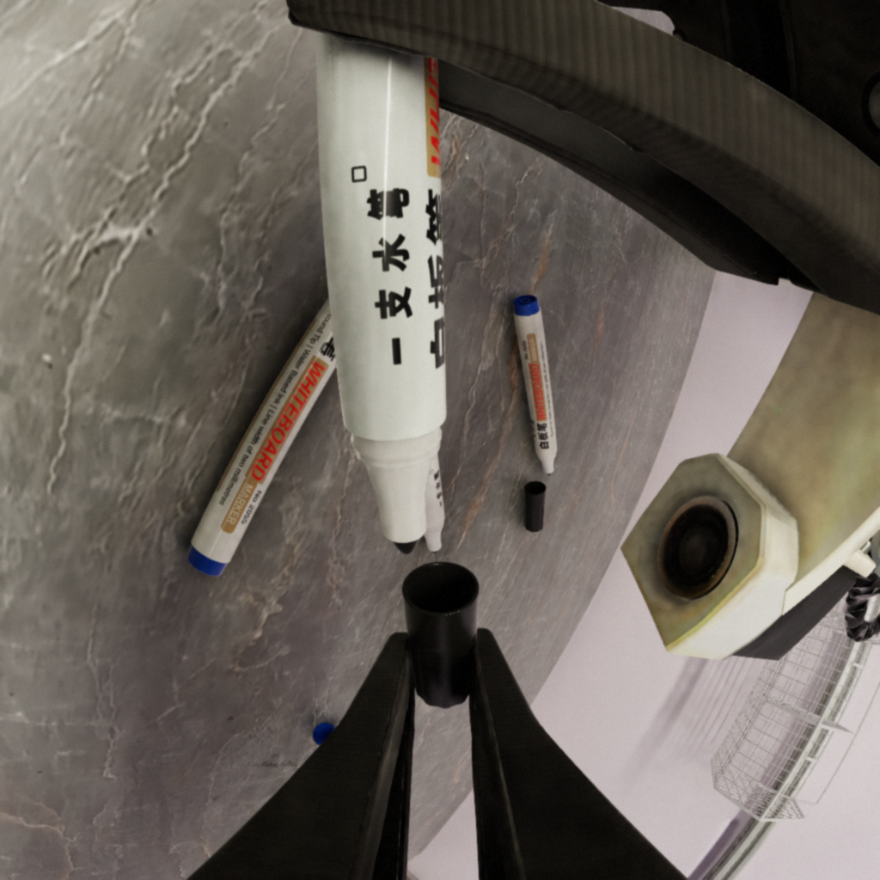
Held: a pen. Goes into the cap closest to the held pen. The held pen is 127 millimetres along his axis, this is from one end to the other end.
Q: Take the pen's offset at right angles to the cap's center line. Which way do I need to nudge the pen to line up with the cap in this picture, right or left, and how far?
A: Right, 5.4 mm
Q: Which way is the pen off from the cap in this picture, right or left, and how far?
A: Left, 5.4 mm
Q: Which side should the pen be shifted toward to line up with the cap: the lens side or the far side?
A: the far side
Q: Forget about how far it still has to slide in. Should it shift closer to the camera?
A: No
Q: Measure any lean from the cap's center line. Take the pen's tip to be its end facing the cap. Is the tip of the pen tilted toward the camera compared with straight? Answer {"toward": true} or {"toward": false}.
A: {"toward": false}
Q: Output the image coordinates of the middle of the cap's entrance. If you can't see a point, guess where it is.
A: (440, 586)
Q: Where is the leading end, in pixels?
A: (406, 552)
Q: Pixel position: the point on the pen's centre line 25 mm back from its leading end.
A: (394, 408)
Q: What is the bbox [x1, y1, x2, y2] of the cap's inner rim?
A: [407, 564, 474, 610]
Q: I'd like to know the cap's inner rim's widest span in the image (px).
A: 67
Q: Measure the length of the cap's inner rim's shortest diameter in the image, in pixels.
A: 46
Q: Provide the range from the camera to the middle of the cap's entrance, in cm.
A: 8.3 cm
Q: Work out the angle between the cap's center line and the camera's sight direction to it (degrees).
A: 45
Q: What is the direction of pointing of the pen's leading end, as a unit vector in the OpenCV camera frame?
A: [0.03, 0.89, 0.46]
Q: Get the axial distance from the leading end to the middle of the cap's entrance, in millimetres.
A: 11.5
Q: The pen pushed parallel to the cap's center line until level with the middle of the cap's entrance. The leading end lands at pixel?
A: (411, 601)
